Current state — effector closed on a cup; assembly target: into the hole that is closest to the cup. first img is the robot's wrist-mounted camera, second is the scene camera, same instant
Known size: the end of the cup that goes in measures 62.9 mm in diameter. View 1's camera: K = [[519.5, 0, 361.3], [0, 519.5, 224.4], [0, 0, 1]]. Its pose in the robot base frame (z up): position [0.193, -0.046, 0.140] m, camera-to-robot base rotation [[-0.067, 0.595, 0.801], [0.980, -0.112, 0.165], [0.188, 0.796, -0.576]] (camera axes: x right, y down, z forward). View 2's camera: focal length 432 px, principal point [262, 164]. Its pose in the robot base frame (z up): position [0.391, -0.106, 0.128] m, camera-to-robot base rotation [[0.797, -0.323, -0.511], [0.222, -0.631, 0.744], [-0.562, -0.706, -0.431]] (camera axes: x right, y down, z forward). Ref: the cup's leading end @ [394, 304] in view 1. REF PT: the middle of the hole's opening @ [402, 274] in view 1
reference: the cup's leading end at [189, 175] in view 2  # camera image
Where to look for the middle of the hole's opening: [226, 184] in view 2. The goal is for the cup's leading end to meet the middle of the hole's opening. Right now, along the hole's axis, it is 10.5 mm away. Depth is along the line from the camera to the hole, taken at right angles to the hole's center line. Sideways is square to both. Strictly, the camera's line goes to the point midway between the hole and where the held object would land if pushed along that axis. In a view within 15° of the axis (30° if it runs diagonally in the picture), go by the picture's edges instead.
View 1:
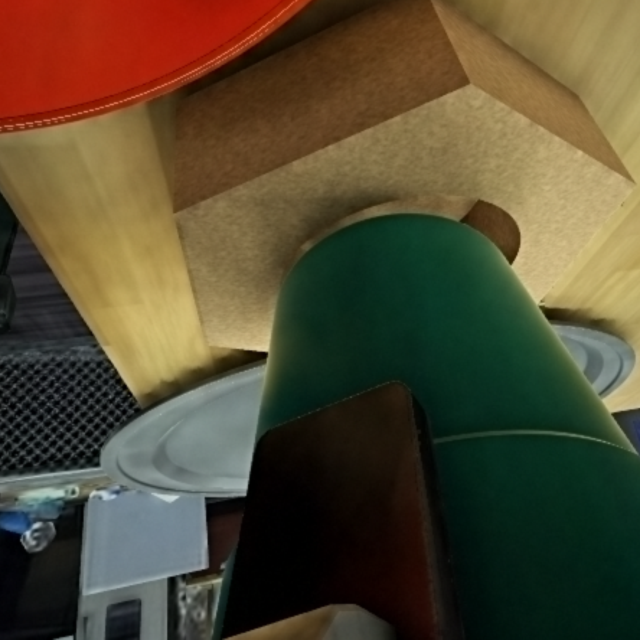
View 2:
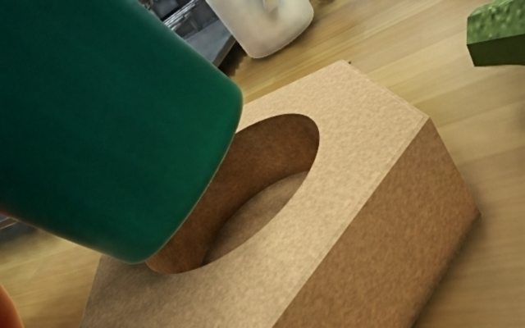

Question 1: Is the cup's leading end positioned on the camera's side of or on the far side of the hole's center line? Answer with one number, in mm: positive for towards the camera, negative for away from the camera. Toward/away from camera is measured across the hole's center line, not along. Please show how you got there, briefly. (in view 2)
View 2: leading end at [189, 175], hole at [226, 184]
View 1: leading end at [394, 304], hole at [402, 274]
Let g be the gap along the axis, d the offset away from view 2's camera, and s the offset to the right in view 2
s ≈ -6.4 mm
In view 2 it looks 9.0 mm out along the axis: 0.91 g + 0.42 d + 0.01 s = 9.0
In view 1 it looks -3.9 mm across the axis (right is positive): 0.89 d + 0.45 s = -3.9
Solving: g = 10.5 mm, d = -1.1 mm
Answer: 1.1
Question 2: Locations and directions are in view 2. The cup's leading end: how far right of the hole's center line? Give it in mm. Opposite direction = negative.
-6.4
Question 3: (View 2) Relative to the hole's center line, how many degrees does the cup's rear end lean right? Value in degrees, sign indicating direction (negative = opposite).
-17
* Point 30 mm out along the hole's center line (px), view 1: [431, 382]
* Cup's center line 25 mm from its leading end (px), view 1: [413, 387]
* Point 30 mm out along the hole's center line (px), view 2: [161, 110]
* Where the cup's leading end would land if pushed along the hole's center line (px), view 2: [211, 199]
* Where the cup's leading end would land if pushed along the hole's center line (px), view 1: [385, 268]
